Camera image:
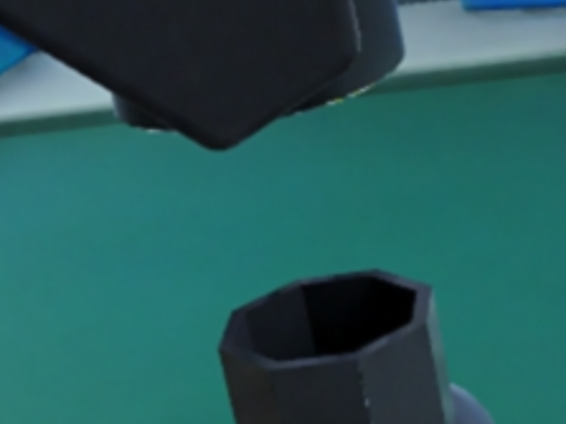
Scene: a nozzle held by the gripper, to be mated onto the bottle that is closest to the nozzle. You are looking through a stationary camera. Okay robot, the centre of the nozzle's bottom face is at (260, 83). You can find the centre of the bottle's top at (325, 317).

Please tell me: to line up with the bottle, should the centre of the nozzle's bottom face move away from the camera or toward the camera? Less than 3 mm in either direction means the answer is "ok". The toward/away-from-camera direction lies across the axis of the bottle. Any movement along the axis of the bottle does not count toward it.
ok

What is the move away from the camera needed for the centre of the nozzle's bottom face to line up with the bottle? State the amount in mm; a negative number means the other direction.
+0.5

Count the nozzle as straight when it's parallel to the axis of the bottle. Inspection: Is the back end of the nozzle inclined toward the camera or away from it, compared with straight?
The back end is inclined 2° away from the camera.

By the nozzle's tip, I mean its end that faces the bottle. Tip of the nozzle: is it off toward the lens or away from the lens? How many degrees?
Toward the lens, 2°

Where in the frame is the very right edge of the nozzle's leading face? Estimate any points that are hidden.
(405, 52)

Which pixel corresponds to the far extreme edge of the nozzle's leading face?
(253, 50)

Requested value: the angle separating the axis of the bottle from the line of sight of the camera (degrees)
66 degrees

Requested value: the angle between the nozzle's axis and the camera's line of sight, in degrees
76 degrees

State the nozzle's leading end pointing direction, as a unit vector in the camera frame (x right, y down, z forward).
[0.21, 0.92, 0.34]

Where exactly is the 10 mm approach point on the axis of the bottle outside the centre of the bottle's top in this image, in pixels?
(305, 218)

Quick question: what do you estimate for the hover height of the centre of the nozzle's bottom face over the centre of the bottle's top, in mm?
23.5 mm

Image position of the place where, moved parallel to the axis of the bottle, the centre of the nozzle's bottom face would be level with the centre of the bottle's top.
(310, 322)
